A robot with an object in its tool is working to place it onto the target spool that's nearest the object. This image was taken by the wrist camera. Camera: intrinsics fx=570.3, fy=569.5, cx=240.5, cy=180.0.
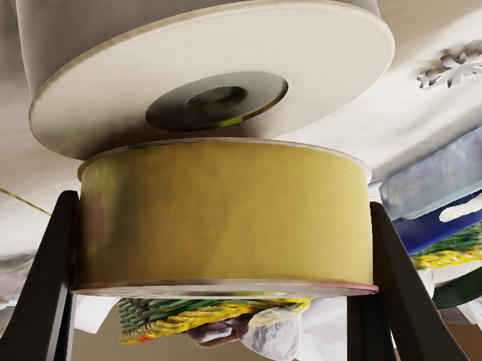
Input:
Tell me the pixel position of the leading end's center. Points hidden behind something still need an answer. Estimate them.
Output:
[225, 181]

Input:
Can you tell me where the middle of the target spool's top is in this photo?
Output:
[217, 104]

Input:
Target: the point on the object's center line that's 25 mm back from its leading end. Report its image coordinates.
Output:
[225, 286]

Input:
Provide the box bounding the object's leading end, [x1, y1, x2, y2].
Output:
[77, 137, 371, 208]

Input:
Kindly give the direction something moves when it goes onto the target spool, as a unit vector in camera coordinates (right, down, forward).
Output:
[-0.23, -0.95, 0.22]

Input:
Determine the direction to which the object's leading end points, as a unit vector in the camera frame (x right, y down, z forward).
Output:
[0.00, -0.97, 0.24]

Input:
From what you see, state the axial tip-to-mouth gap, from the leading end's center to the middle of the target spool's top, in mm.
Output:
8 mm

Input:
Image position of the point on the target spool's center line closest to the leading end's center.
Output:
[227, 145]

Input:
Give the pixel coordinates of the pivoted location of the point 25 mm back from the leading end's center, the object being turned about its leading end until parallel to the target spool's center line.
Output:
[249, 284]

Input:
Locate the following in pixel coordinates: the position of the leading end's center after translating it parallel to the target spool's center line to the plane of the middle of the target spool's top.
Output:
[217, 149]

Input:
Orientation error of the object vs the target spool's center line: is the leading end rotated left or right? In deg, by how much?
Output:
Right, 13 deg

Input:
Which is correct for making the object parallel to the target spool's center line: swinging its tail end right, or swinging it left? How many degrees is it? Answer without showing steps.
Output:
Right, 13 deg

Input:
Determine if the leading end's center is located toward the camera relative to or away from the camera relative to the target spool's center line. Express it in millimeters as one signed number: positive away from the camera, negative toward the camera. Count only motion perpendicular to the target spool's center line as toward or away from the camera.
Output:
30

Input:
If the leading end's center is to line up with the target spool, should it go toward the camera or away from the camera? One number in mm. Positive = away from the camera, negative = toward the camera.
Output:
-30

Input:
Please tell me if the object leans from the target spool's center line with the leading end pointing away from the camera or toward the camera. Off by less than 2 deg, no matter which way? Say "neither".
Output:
neither
